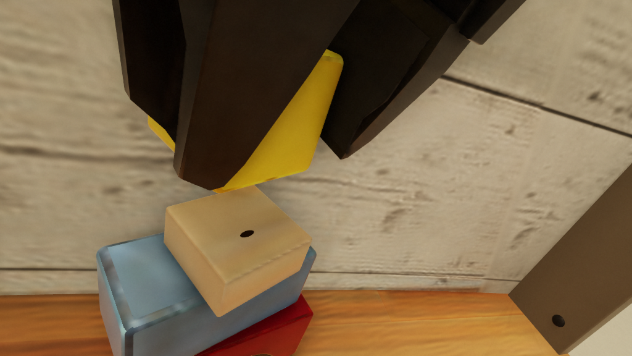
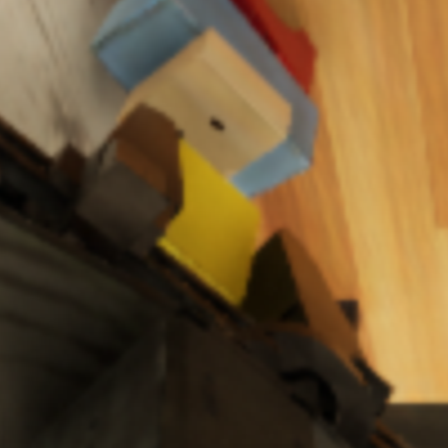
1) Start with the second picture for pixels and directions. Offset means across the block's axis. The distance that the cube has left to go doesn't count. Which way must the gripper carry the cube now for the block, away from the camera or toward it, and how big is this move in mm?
Toward the camera, 7.2 mm.
